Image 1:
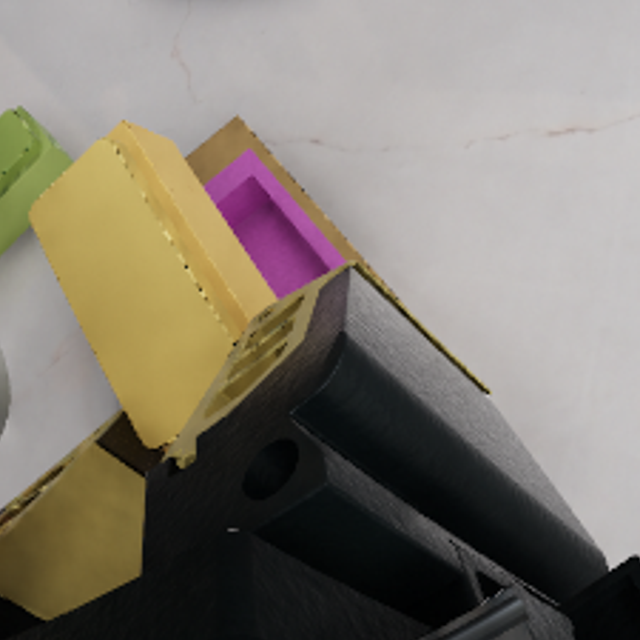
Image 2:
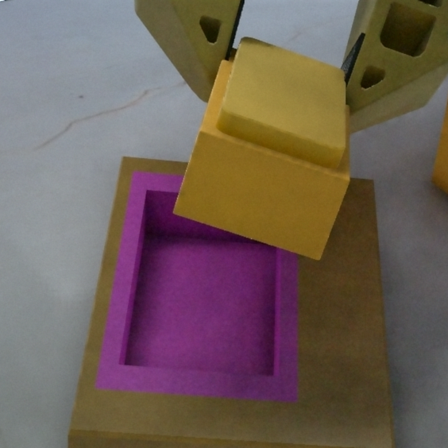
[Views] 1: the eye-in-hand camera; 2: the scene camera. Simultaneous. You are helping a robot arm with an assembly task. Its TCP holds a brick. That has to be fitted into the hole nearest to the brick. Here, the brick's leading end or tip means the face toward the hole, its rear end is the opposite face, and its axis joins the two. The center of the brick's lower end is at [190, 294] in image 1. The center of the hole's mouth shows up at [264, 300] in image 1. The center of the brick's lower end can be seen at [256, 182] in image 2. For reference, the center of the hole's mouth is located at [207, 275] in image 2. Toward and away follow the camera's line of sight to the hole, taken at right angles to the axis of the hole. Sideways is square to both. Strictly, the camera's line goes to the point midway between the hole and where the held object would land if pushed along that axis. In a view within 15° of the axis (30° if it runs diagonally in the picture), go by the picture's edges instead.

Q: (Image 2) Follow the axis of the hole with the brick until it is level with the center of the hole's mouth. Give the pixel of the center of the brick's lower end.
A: [246, 272]

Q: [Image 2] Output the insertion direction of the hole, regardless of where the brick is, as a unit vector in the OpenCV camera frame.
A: [-0.15, 0.79, 0.59]

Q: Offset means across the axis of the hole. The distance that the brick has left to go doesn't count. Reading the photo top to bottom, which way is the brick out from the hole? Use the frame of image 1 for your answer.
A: Toward the bottom

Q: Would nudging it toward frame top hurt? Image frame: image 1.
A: No

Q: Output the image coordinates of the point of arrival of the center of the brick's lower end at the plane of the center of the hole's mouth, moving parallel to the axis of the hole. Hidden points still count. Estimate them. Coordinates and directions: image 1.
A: [240, 331]

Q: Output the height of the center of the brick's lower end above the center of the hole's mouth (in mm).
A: 26 mm

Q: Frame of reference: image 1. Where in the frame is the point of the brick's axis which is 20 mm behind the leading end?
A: [136, 288]

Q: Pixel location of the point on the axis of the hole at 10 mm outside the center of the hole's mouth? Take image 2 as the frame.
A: [210, 242]

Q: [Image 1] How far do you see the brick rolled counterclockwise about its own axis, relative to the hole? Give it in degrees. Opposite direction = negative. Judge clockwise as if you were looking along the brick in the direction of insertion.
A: -5

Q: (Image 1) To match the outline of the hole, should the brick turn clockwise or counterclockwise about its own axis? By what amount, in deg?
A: counterclockwise, 5°

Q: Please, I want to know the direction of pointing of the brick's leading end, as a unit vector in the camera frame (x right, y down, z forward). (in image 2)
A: [-0.35, 0.86, 0.37]

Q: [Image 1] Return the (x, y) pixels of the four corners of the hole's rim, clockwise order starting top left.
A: [155, 252], [252, 174], [400, 354], [277, 449]

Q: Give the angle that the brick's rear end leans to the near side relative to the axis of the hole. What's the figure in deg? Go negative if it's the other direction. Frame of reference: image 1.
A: 8

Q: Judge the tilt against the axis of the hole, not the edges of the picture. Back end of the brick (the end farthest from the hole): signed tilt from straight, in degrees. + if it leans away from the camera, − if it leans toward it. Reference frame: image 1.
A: -8°

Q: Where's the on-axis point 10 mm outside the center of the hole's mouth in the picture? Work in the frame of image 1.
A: [248, 286]

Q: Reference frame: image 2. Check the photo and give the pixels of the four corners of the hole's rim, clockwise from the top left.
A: [146, 189], [281, 201], [278, 376], [118, 364]
